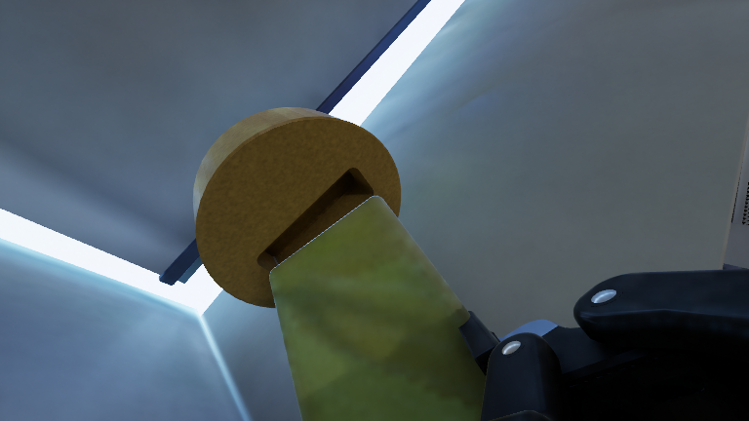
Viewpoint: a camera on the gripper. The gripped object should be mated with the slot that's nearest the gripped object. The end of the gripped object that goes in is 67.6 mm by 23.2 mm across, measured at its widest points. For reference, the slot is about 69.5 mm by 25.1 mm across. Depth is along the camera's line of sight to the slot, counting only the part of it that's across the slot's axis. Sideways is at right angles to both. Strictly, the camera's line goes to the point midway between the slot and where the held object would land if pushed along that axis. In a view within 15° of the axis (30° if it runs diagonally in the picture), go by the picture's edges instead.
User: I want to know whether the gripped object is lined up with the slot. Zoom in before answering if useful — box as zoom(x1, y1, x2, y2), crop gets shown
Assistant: zoom(240, 41, 620, 421)
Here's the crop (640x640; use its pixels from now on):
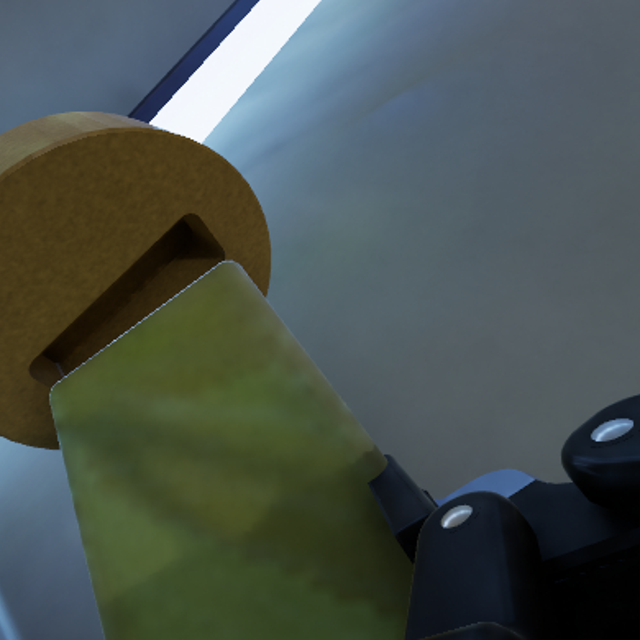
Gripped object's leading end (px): (154, 335)
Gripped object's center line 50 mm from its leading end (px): (225, 485)
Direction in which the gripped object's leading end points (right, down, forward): [-0.44, -0.63, 0.64]
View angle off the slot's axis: 36.2°
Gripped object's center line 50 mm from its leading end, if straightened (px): (248, 445)
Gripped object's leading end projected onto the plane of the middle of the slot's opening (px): (141, 319)
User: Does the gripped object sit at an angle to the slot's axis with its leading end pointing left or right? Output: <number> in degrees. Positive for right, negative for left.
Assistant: 11.5
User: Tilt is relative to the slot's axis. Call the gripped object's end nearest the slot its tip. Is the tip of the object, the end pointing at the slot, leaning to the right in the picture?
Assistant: Yes
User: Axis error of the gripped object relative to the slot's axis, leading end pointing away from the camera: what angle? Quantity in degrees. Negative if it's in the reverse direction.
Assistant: -9.8
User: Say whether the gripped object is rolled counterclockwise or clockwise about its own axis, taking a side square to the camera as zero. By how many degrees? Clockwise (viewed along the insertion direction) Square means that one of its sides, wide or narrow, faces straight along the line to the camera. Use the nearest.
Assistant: Counterclockwise, 16.6°
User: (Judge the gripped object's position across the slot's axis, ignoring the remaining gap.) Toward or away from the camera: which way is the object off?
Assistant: Away from the camera
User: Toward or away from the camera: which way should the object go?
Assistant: Toward the camera
